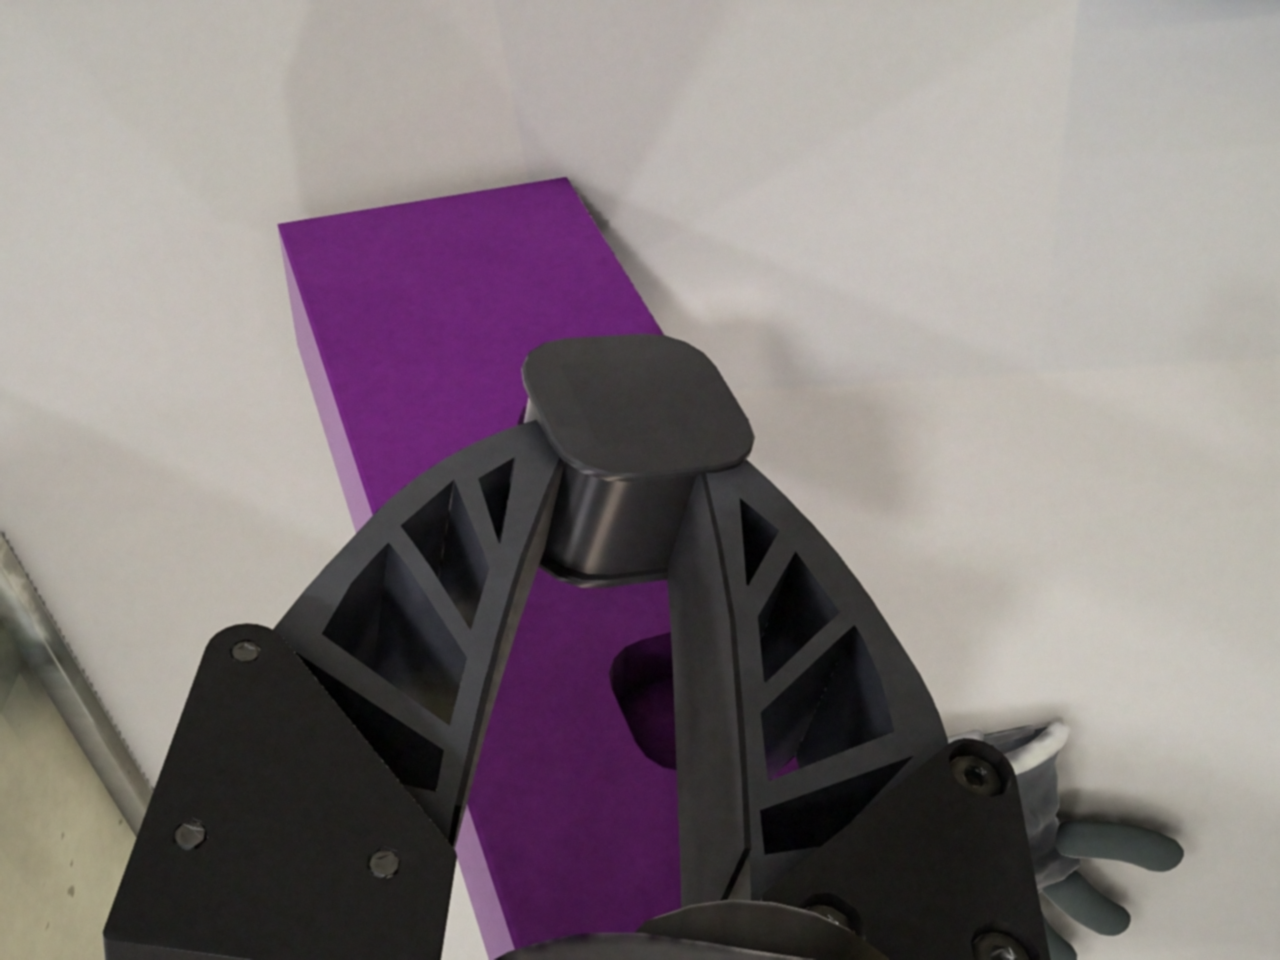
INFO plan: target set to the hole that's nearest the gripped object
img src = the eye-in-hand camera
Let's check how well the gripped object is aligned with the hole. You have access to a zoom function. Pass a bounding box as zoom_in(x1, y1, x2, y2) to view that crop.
zoom_in(180, 310, 830, 960)
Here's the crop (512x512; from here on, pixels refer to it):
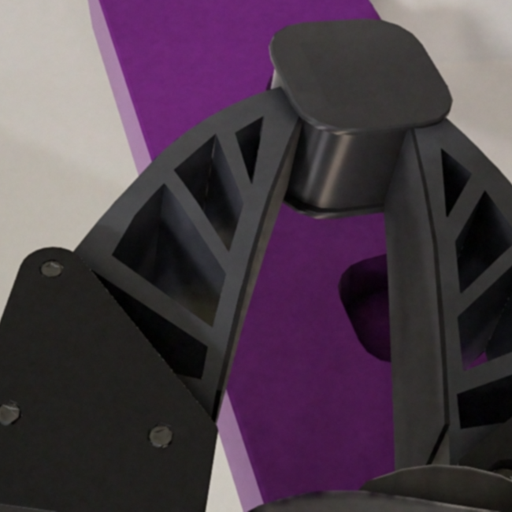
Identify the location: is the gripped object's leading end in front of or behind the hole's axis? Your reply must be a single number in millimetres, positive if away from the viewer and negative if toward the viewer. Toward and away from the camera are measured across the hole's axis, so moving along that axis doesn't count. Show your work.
Leading end at (337, 163), hole at (412, 301)
Gap along the axis ≈ 46.0 mm
Pushed straight in, it lands at (333, 326)
Its miss has a component of 30.5 px toward the viewer
Scale that way ≈ 3.93 px/mm
Offset = 30.5 / 3.93 = 7.8 mm
Answer: -7.8
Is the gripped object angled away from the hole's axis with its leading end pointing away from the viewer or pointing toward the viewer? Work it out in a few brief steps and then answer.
If it were straight, the gripped object would be seen about 45° from end-on
It's seen about 47° from end-on
Its tail end leans 47 - 45 = 2° away from the viewer, so its leading end points toward the viewer
Answer: Toward
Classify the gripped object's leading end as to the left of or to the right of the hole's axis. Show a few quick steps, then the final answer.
Leading end at (337, 163), hole at (412, 301)
Gap along the axis ≈ 46.0 mm
Pushed straight in, it lands at (333, 326)
Its miss has a component of 77.3 px to the left
Scale that way ≈ 4.92 px/mm
Offset = 77.3 / 4.92 = 15.7 mm
Answer: Left
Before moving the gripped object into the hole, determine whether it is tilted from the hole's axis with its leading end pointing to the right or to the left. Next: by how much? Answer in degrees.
9 degrees left
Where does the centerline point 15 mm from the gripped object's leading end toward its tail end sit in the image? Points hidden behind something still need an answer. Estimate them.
(354, 98)
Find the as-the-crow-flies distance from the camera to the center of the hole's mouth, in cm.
23.2 cm
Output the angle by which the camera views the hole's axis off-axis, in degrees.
39
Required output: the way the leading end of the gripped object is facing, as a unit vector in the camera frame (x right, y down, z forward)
[-0.20, 0.73, 0.65]
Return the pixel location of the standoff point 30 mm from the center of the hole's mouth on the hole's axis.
(422, 201)
